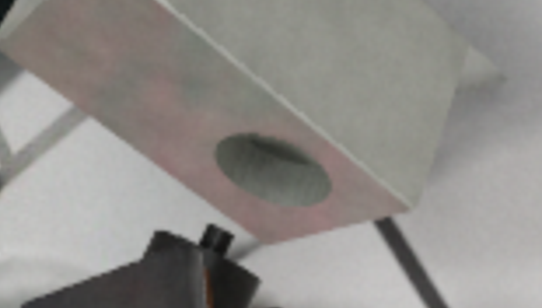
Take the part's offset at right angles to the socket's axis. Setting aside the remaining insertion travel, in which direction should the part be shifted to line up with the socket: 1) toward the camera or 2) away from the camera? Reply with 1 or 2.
2
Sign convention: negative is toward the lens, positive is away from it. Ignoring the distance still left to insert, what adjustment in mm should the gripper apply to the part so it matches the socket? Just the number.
2
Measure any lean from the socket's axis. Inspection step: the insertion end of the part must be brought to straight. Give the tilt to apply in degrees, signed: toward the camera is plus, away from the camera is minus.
-17°
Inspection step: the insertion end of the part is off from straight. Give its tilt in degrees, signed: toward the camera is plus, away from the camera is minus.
17°
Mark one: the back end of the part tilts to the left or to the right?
left
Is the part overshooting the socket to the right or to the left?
left
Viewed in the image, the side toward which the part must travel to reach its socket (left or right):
Right
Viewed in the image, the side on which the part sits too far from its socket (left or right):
Left
